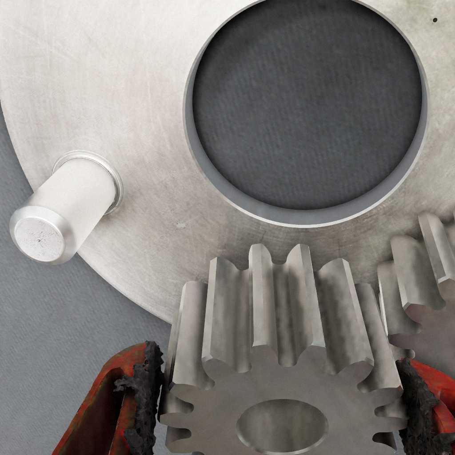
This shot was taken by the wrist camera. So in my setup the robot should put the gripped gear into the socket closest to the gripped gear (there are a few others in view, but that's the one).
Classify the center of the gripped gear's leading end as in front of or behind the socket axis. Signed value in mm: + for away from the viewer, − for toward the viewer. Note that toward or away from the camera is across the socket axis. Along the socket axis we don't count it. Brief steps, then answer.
Leading end at (275, 323), socket at (301, 122)
Gap along the axis ≈ 23.5 mm
Pushed straight in, it lands at (283, 260)
Its miss has a component of 137.6 px away from the viewer
Scale that way ≈ 3.87 px/mm
Offset = 137.6 / 3.87 = 35.6 mm
Answer: 35.6
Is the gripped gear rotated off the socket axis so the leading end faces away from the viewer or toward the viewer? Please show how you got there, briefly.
Leading end at (275, 323)
20 mm back along its center line: (280, 403)
If it were straight, that would be at (265, 398)
The difference has a component of 3.7 px away from the viewer
At about 3.85 px/mm, that's 3.7 / 3.85 = 1.0 mm
Its tail end leans asin(1.0 / 20) = 3° that way, so its leading end points toward the viewer
Answer: toward
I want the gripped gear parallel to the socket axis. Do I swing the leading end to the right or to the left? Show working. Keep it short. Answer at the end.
Leading end at (275, 323)
20 mm back along its center line: (280, 403)
If it were straight, that would be at (265, 398)
The difference has a component of 15.3 px to the right
At about 5.68 px/mm, that's 15.3 / 5.68 = 2.7 mm
Its tail end leans asin(2.7 / 20) = 8° that way, so its leading end points to the left
Answer: right
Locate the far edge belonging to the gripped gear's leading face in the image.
(266, 389)
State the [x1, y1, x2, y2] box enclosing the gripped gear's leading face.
[174, 242, 378, 388]
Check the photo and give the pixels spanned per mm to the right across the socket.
4.8
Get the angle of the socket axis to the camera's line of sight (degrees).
20°
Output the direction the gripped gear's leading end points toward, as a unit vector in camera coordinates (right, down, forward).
[0.03, -0.56, 0.83]
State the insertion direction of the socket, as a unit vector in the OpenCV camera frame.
[0.16, -0.51, 0.84]
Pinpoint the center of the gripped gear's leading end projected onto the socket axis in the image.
(295, 169)
